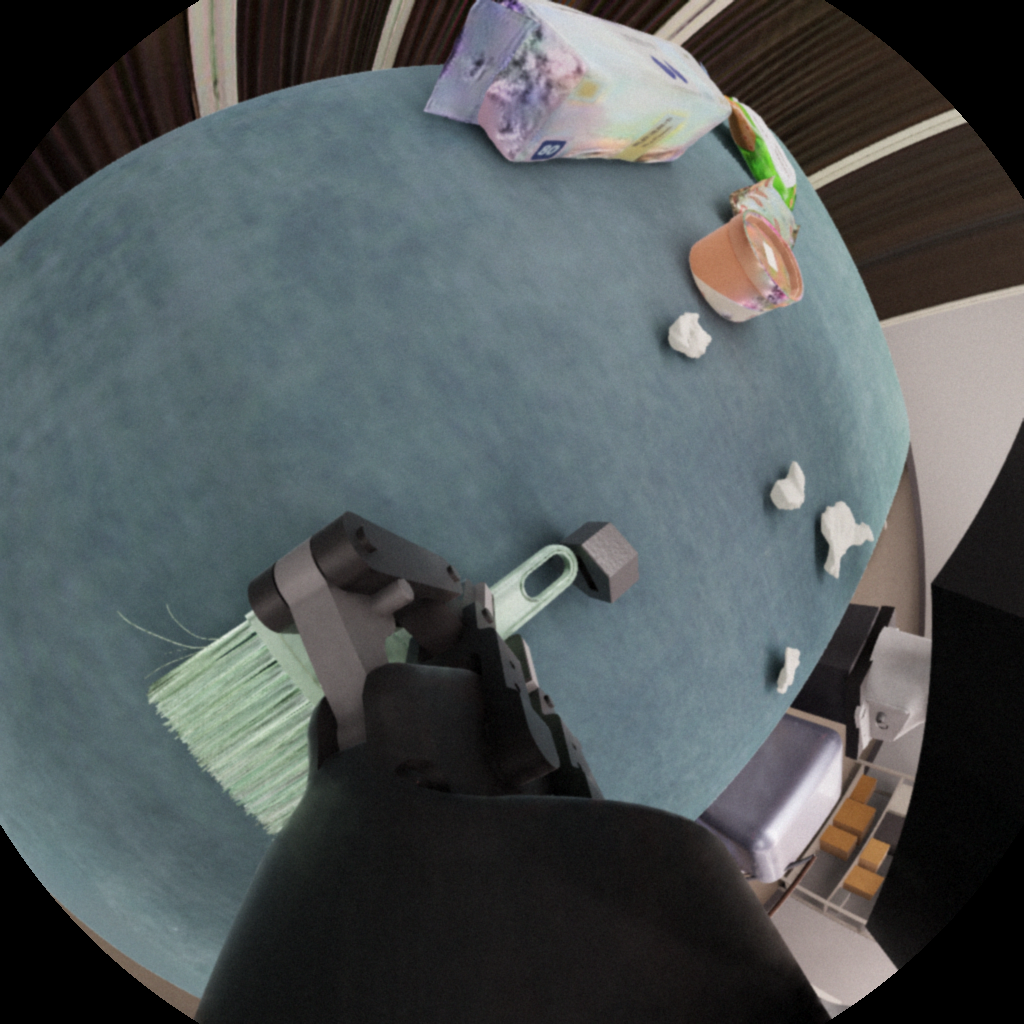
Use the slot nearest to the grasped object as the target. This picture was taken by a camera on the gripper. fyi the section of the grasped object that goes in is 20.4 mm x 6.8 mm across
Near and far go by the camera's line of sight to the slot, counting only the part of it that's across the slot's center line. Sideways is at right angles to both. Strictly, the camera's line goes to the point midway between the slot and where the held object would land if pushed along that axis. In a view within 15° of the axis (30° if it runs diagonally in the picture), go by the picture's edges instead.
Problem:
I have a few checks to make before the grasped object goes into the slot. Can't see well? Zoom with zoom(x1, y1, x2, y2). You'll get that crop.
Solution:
zoom(490, 460, 640, 610)
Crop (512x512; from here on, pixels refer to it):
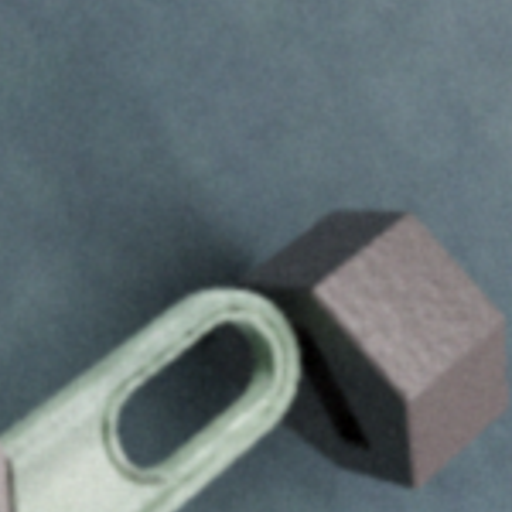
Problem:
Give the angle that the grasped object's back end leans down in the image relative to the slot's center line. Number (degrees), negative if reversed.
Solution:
1
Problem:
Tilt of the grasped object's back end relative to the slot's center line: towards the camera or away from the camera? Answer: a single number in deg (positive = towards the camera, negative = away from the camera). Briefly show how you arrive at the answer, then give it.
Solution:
Leading end at (278, 321)
30 mm back along its center line: (110, 456)
If it were straight, that would be at (106, 453)
The difference has a component of 1.1 px towards the camera
At about 1.93 px/mm, that's 1.1 / 1.93 = 0.6 mm
Its back end leans asin(0.6 / 30) = 1° that way, so its leading end points away from the camera
So: 1
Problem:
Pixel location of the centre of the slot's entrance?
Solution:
(325, 386)
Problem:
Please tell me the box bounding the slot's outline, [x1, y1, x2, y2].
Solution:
[277, 322, 373, 450]
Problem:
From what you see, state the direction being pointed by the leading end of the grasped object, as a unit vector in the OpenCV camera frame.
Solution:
[0.76, -0.54, 0.36]
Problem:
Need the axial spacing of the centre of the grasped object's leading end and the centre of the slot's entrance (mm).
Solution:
1.6 mm
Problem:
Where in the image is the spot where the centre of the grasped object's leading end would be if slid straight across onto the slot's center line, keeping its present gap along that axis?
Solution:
(317, 393)
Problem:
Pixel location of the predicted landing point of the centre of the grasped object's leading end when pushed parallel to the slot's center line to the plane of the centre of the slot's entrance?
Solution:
(286, 314)
